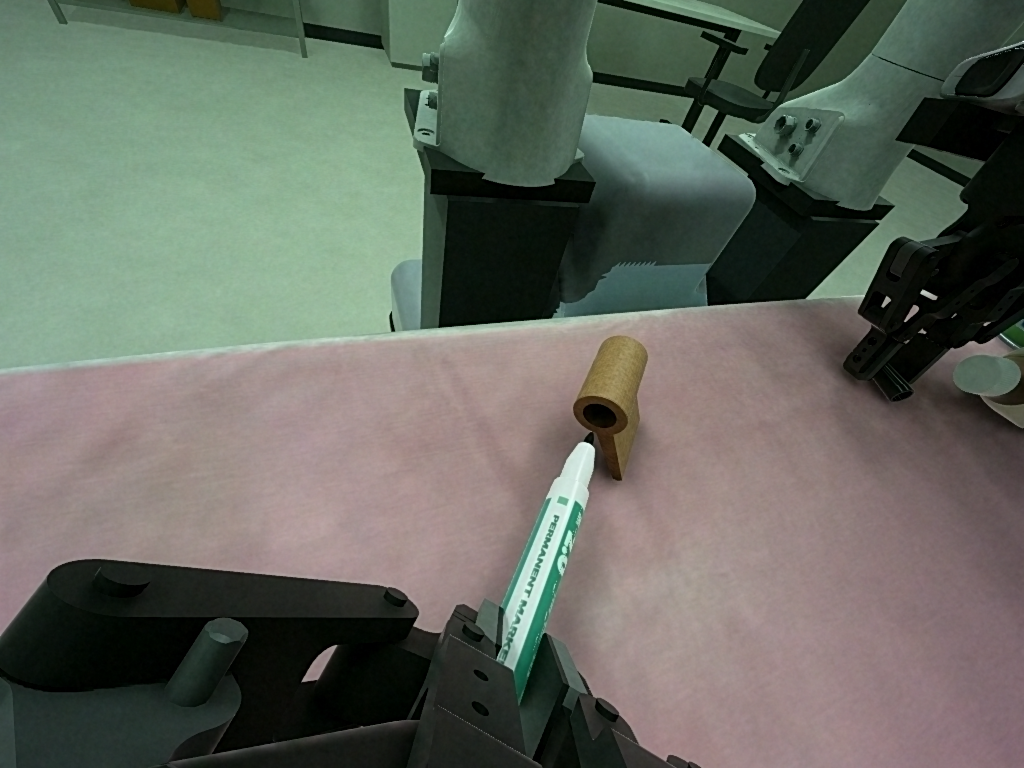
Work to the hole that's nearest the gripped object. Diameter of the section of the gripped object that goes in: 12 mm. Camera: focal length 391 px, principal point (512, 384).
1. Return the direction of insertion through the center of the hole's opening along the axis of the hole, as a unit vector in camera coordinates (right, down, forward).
[0.41, -0.65, 0.63]
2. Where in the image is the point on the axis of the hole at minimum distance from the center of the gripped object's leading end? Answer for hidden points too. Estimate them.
(594, 429)
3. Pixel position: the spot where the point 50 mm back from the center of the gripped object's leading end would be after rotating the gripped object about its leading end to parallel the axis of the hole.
(554, 529)
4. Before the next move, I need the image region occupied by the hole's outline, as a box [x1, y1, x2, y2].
[582, 403, 616, 428]
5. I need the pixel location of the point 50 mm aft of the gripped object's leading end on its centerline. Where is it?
(555, 528)
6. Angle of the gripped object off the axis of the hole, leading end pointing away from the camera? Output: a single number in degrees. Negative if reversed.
1
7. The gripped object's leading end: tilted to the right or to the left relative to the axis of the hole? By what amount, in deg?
Left, 1°
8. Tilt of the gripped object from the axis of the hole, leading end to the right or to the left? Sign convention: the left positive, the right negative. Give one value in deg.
1
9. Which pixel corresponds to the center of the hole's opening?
(599, 416)
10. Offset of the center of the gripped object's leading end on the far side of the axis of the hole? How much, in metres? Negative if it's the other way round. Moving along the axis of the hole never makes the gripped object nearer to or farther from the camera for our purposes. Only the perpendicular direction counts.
0.0030
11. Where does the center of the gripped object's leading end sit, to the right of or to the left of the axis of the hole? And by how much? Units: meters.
Left, 0.0004 m
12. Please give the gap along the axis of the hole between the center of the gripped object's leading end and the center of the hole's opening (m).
0.0090 m
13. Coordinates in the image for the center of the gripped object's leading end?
(591, 433)
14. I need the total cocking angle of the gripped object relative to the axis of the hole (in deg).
1°
